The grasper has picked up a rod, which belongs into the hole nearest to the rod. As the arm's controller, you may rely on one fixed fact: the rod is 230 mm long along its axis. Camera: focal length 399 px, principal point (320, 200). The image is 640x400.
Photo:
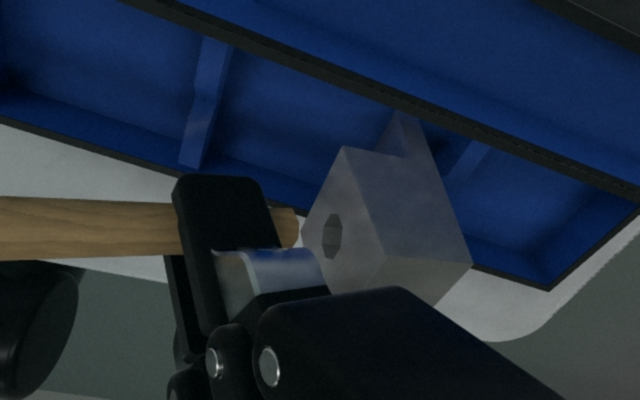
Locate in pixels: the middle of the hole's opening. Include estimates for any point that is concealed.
(331, 236)

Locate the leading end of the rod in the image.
(288, 229)

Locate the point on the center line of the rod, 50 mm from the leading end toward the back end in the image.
(89, 227)

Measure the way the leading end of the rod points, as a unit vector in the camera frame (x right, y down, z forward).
[0.80, 0.05, 0.60]

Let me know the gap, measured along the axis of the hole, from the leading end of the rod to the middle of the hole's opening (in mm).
12.3 mm

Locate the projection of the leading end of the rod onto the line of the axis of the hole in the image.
(292, 231)

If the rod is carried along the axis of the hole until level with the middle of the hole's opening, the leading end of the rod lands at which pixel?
(327, 233)

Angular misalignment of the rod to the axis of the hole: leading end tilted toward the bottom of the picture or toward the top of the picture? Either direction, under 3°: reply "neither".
Up

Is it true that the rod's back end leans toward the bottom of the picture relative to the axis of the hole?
Yes

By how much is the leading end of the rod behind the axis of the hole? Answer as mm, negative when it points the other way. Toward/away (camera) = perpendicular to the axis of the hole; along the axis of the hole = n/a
3.1

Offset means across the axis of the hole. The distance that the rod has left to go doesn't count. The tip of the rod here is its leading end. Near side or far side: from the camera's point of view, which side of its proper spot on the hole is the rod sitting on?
Far side

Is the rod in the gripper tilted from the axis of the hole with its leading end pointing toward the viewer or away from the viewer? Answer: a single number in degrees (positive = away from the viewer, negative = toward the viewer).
13.9

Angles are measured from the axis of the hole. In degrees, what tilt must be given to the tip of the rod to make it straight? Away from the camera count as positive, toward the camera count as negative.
-13.9°

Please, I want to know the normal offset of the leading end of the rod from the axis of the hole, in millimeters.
3.2 mm
